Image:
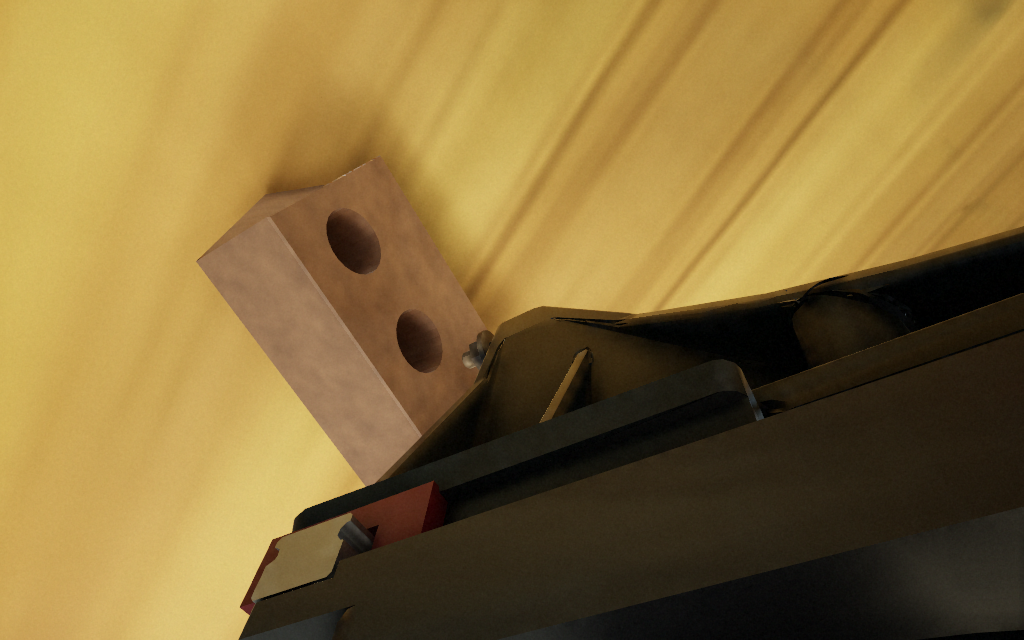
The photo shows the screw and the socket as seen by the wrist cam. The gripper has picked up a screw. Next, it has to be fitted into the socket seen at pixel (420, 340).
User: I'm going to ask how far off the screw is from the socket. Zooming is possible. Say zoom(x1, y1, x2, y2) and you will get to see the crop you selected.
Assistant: zoom(380, 290, 550, 460)
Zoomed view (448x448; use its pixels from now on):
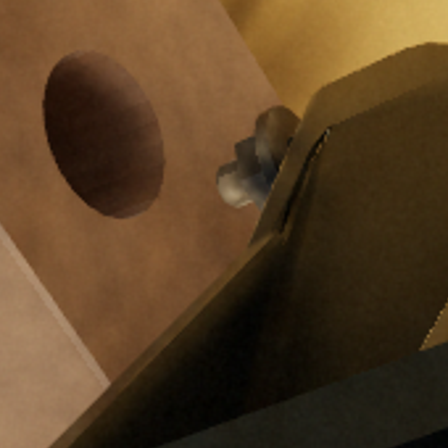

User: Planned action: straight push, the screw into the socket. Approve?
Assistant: No. Swing the screw's rear end 2 degrees down in the image and 9 degrees towards the camera, pivoting on its leading end. Shift the screw 0.0083 m up in the image and 0.0060 m towards the camera. Then slide it straight in.
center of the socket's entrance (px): (106, 133)
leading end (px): (226, 187)
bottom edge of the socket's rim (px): (136, 216)
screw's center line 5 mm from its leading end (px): (272, 168)
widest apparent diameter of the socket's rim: 177 px
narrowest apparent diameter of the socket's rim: 111 px
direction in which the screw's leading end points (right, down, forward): [-0.86, 0.36, 0.36]
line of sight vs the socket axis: 52 degrees
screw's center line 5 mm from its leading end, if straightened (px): (269, 172)
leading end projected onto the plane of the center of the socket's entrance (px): (175, 205)
